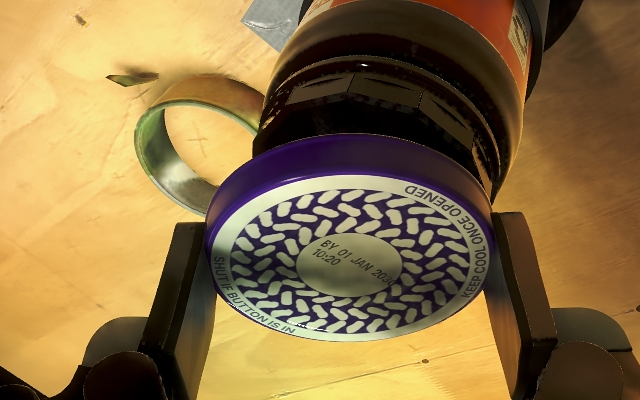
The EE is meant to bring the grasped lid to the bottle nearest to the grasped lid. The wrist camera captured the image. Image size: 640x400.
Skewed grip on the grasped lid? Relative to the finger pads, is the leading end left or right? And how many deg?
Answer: 0°

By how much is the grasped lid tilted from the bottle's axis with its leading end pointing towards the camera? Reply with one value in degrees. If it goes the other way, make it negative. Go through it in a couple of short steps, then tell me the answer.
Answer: Leading end at (348, 237)
10 mm back along its center line: (349, 272)
If it were straight, that would be at (337, 269)
The difference has a component of 0.3 px away from the camera
At about 2.75 px/mm, that's 0.3 / 2.75 = 0.1 mm
Its back end leans asin(0.1 / 10) = 1° that way, so its leading end points towards the camera
=> 1

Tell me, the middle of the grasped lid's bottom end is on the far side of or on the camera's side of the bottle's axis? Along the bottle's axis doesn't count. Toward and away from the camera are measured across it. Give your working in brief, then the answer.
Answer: Leading end at (348, 237), bottle at (363, 194)
Gap along the axis ≈ 13.3 mm
Pushed straight on, it lands at (361, 199)
Its miss has a component of 5.1 px away from the camera
Scale that way ≈ 2.83 px/mm
Offset = 5.1 / 2.83 = 1.8 mm
=> Far side

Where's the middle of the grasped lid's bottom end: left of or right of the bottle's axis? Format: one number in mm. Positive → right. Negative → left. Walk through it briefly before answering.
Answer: Leading end at (348, 237), bottle at (363, 194)
Gap along the axis ≈ 13.3 mm
Pushed straight on, it lands at (361, 199)
Its miss has a component of 0.5 px left
Scale that way ≈ 4.03 px/mm
Offset = 0.5 / 4.03 = 0.1 mm
=> -0.1

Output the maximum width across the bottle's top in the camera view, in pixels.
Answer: 242

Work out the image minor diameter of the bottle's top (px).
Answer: 171

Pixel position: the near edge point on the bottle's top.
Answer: (396, 100)

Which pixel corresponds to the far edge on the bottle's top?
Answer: (338, 266)

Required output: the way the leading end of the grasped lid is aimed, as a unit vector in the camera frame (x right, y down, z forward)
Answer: [0.01, -0.74, 0.67]
